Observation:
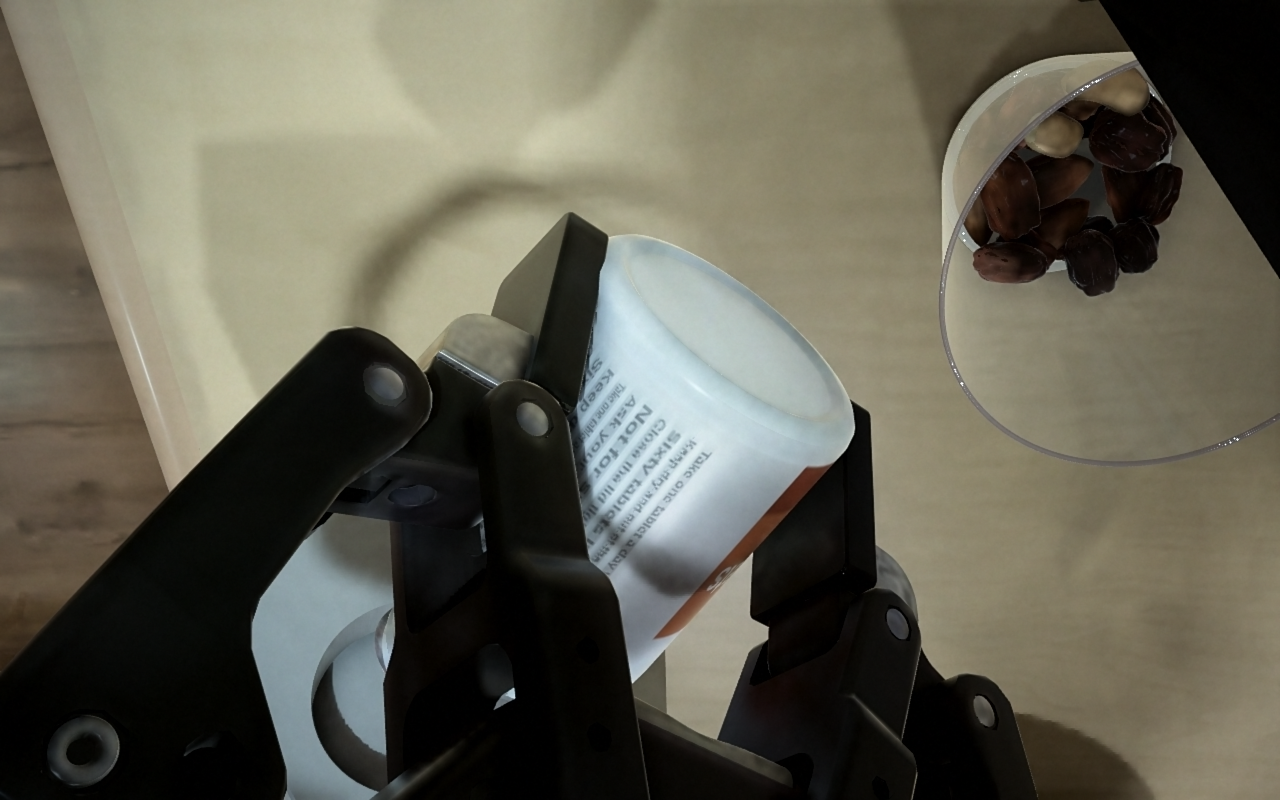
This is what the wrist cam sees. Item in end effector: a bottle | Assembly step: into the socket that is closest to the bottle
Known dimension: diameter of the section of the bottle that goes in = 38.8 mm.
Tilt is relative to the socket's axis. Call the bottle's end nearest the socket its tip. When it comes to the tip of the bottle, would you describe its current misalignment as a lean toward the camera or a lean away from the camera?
Toward

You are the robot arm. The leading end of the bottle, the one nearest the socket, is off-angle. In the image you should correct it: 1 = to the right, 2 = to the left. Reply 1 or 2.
1

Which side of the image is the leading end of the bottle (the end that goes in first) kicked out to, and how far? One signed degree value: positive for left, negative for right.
15°

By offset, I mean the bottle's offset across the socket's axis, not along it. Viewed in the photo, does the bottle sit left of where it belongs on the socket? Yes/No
No

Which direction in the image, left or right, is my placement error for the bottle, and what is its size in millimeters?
Right, 8 mm
